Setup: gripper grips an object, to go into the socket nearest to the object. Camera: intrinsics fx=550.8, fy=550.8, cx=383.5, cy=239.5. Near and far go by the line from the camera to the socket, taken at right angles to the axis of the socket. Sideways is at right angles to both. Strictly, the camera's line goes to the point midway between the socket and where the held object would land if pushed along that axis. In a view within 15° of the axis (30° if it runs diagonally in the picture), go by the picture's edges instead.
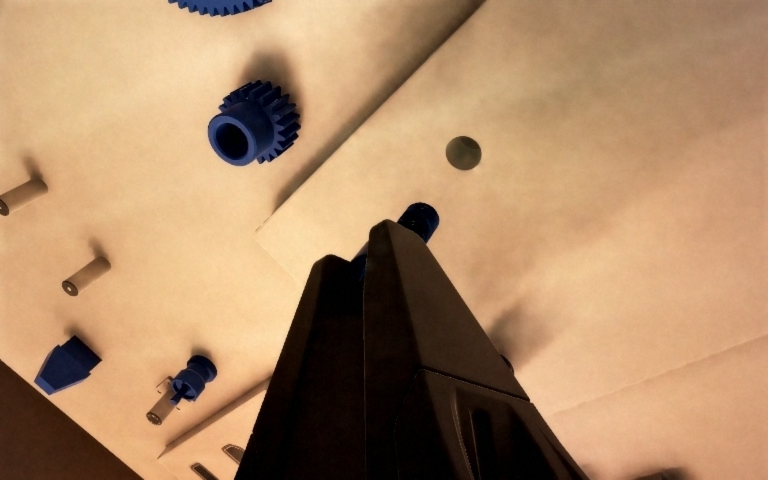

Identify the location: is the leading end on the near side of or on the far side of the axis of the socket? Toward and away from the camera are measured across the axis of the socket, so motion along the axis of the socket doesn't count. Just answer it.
far side
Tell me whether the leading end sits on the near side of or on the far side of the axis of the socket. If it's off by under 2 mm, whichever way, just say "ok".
far side
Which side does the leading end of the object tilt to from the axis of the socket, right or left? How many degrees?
right, 3°
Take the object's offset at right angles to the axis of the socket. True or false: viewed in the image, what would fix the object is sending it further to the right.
True
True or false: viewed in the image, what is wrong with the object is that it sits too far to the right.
False
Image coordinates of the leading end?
(422, 217)
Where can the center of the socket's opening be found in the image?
(463, 153)
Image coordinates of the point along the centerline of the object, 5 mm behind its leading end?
(415, 227)
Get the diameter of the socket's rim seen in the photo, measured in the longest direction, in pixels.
36 px
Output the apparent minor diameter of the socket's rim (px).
33 px
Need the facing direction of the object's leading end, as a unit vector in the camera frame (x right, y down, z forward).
[0.38, -0.48, 0.79]
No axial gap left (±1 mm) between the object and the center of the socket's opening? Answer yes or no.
no
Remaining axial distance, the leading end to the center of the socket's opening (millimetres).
21 mm
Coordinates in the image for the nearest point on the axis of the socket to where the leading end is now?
(442, 189)
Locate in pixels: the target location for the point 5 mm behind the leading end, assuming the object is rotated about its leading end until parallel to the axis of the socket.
(416, 228)
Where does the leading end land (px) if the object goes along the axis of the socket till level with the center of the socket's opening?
(445, 179)
